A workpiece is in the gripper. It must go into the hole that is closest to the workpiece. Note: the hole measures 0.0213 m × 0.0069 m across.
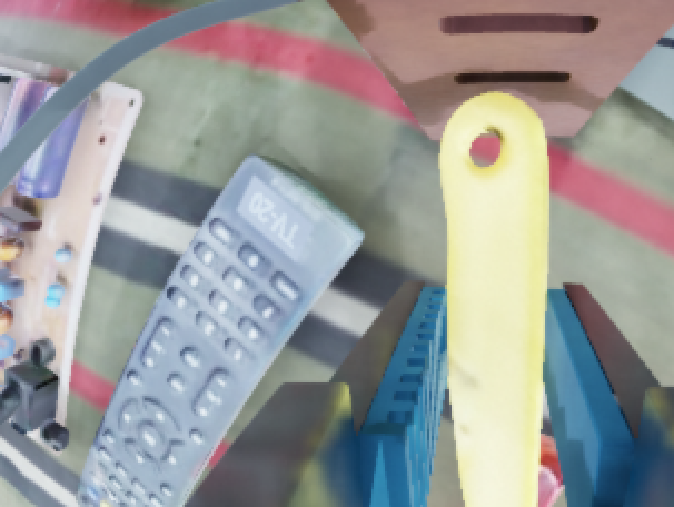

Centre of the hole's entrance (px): (512, 77)
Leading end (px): (492, 93)
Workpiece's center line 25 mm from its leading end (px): (494, 236)
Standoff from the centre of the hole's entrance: 5.5 mm
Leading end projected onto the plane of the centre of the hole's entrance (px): (491, 64)
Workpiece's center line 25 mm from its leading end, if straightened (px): (496, 236)
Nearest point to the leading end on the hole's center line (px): (513, 104)

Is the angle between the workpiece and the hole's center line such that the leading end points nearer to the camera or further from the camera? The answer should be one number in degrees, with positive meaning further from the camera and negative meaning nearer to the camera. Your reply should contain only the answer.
-0.7

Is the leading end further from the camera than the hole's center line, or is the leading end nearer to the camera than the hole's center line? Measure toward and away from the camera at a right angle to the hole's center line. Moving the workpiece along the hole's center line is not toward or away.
Nearer

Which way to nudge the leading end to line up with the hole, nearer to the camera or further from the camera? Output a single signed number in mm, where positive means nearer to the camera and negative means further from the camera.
-8.1

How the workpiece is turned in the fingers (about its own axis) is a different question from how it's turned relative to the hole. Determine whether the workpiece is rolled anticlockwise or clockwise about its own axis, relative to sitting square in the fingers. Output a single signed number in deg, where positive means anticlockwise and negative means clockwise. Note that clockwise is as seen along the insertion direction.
+22.3

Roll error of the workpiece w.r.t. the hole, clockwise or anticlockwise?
Anticlockwise
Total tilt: 1.1°
